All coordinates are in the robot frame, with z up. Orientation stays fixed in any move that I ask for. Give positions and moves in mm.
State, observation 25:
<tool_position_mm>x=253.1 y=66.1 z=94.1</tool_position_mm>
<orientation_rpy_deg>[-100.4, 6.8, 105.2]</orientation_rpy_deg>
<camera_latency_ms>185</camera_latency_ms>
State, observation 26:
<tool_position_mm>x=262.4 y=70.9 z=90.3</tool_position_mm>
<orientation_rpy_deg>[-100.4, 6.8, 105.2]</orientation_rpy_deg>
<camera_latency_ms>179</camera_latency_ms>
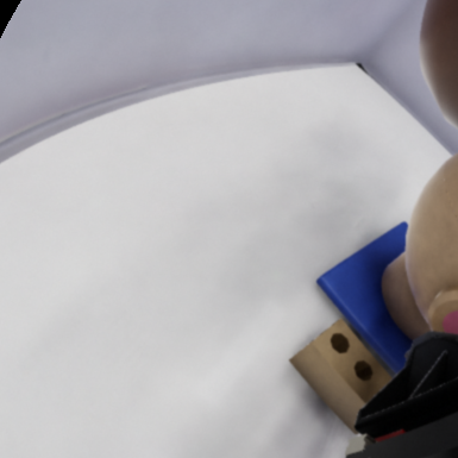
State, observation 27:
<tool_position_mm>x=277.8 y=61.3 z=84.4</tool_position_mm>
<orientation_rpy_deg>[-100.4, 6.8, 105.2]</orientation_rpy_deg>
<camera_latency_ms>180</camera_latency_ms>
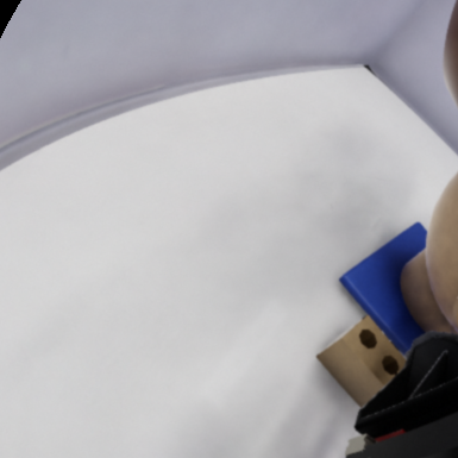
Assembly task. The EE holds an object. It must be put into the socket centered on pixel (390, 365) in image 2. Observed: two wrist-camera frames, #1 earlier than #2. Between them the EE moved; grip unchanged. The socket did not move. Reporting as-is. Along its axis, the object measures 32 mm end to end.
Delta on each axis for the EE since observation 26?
x=15.4 y=-9.6 z=-5.9
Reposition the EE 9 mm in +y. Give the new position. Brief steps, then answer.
Now at x=277.8 y=61.3 z=84.4
Move by x=0.0 y=9.0 z=0.0
x: 277.8 + 0.0 = 277.8
y: 61.3 + 9.0 = 70.3
z: 84.4 + 0.0 = 84.4
So: x=277.8 y=70.3 z=84.4
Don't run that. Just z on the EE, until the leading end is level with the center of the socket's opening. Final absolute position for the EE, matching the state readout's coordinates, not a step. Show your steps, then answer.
Now at x=277.8 y=61.3 z=84.4
Move by x=0.0 y=0.0 z=-19.1
x: 277.8 + 0.0 = 277.8
y: 61.3 + 0.0 = 61.3
z: 84.4 - 19.1 = 65.3
So: x=277.8 y=61.3 z=65.3
